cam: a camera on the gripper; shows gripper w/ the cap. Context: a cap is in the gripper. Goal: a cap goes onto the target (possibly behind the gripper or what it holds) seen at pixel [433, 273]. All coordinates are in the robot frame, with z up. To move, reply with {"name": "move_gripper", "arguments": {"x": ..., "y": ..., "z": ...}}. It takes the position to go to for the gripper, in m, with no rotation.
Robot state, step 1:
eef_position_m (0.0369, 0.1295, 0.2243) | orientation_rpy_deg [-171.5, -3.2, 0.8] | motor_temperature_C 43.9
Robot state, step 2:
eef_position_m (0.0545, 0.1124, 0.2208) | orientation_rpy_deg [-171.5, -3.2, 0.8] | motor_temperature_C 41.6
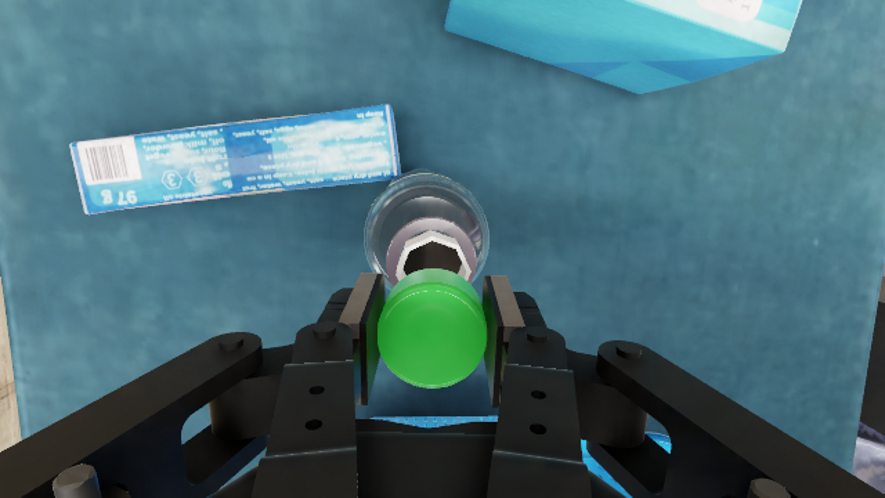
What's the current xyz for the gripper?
(0.0545, 0.1124, 0.2208)
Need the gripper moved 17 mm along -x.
{"name": "move_gripper", "arguments": {"x": 0.0375, "y": 0.1124, "z": 0.2208}}
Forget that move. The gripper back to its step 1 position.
{"name": "move_gripper", "arguments": {"x": 0.0369, "y": 0.1295, "z": 0.2243}}
